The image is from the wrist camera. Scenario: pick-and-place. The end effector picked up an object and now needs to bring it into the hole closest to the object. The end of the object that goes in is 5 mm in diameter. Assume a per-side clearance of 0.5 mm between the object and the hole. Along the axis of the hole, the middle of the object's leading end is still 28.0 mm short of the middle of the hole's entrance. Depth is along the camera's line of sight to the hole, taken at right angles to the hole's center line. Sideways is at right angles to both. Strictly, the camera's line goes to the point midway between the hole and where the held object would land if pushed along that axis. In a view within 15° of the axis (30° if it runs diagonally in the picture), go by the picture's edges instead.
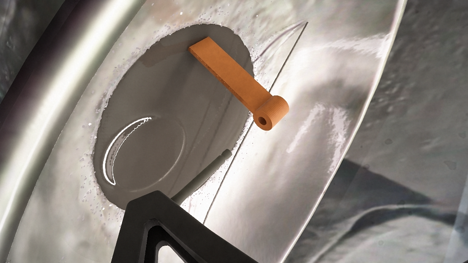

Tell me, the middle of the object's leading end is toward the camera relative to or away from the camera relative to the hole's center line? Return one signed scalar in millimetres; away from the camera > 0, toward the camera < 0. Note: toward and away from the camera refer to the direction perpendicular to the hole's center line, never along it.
5

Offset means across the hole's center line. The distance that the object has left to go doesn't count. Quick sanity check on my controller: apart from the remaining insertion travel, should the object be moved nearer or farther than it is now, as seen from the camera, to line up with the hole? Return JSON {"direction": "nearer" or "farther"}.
{"direction": "nearer"}

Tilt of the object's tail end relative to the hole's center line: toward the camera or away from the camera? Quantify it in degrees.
toward, 1°
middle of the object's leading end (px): (228, 152)
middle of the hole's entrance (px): (262, 120)
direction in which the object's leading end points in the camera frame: [0.64, -0.56, 0.52]
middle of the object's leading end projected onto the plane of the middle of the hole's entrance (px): (259, 124)
